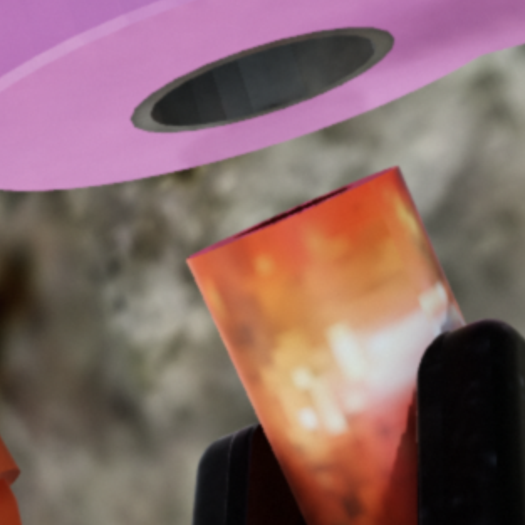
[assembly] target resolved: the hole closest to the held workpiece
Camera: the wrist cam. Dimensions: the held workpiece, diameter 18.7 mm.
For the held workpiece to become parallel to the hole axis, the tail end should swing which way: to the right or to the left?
left

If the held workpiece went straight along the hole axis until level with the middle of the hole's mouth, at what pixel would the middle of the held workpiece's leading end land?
(250, 82)

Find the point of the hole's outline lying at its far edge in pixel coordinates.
(273, 108)

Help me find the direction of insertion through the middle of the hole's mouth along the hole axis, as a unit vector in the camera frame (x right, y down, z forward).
[-0.33, -0.93, 0.15]

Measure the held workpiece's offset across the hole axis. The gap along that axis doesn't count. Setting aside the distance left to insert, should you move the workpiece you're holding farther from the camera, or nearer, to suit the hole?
Farther

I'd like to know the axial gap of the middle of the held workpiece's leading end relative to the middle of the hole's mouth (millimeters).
11.4 mm

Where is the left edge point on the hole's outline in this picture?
(151, 119)

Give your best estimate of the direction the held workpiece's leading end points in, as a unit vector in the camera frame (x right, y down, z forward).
[-0.40, -0.92, -0.04]

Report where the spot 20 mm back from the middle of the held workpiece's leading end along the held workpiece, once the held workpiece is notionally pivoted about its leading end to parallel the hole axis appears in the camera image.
(371, 449)

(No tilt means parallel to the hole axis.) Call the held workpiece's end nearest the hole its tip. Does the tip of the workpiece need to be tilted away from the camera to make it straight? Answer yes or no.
yes

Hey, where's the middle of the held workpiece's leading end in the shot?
(293, 211)

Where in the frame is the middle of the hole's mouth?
(265, 82)

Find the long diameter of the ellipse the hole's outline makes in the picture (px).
237 px

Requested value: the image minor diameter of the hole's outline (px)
58 px

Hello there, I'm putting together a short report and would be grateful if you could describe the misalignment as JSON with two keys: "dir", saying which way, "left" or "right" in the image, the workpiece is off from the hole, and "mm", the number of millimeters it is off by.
{"dir": "left", "mm": 1.1}

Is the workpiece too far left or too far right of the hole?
left

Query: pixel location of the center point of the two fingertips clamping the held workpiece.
(415, 445)
